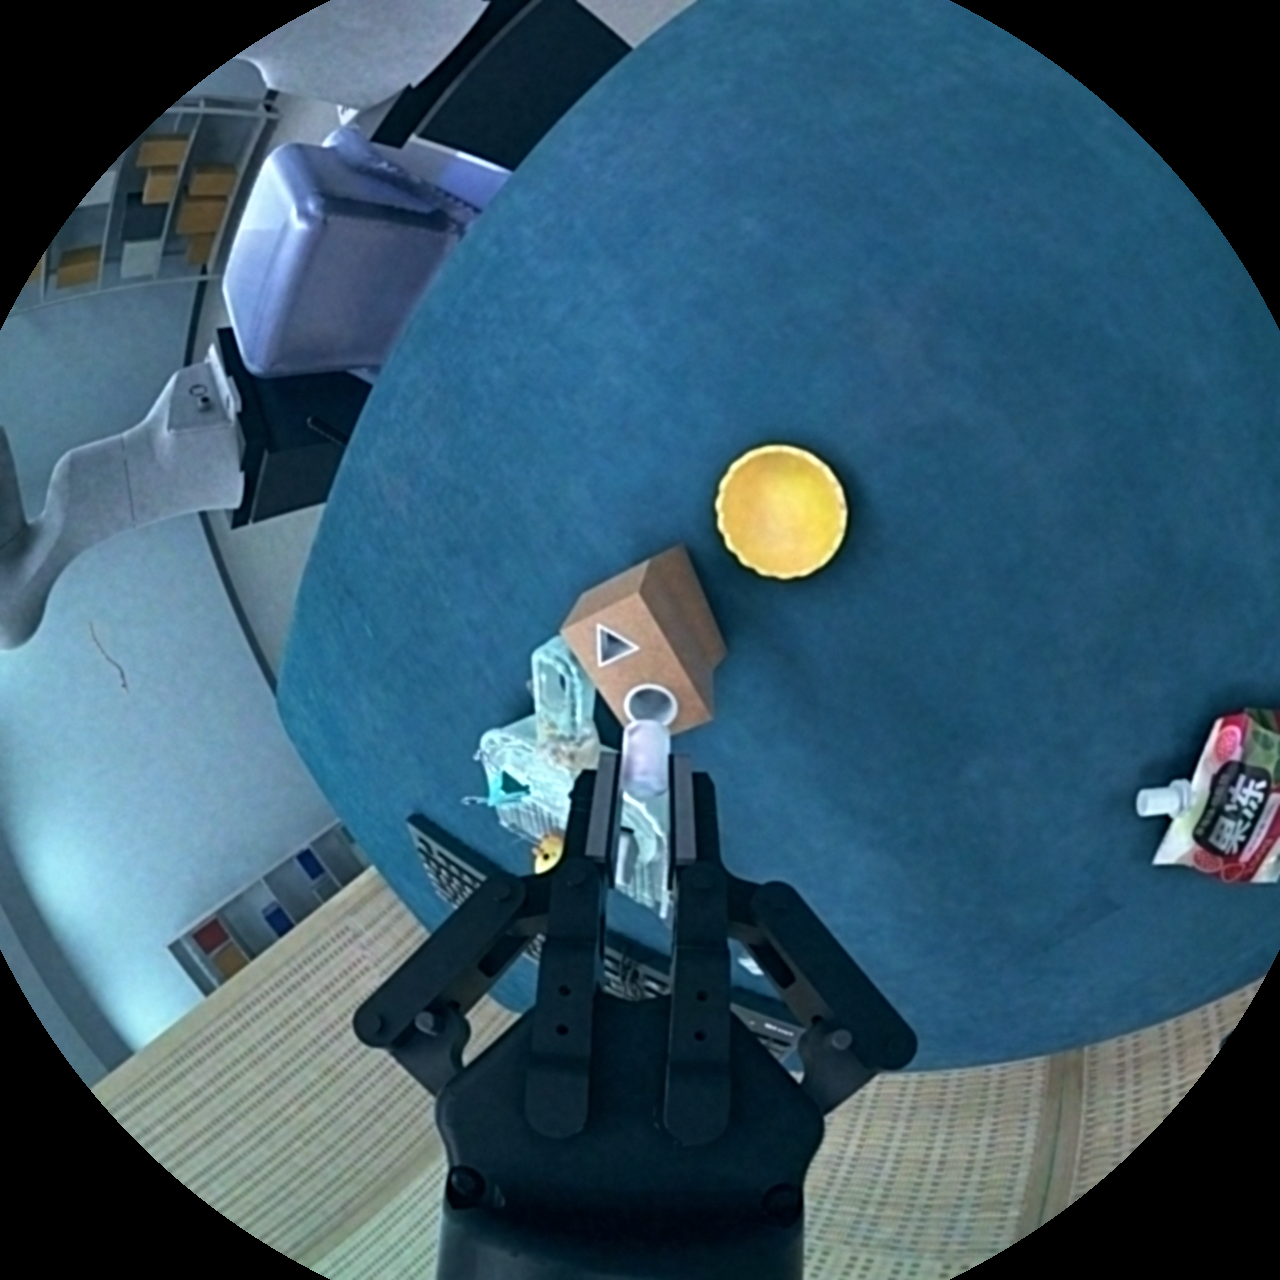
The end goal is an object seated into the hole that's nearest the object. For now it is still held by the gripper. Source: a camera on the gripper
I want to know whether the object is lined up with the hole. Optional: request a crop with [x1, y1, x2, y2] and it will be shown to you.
[570, 630, 750, 810]
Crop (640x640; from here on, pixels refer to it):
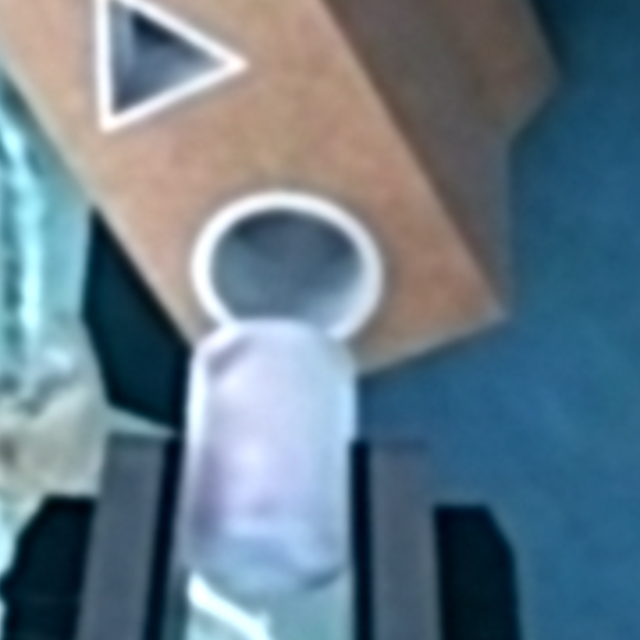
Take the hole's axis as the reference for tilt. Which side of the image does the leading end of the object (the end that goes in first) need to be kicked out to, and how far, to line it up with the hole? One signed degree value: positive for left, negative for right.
-7°
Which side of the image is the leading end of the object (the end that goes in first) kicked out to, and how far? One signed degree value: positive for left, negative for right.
7°
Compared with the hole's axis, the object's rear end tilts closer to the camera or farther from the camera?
farther
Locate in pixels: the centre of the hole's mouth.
(286, 274)
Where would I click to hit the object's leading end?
(274, 355)
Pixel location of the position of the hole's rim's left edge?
(208, 260)
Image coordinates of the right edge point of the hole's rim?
(365, 288)
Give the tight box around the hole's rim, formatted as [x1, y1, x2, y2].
[208, 207, 366, 338]
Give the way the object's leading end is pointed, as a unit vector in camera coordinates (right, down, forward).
[0.04, -0.75, 0.66]
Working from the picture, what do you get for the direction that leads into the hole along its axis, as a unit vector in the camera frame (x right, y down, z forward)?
[0.12, -0.44, 0.89]
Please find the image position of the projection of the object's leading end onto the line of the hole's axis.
(272, 356)
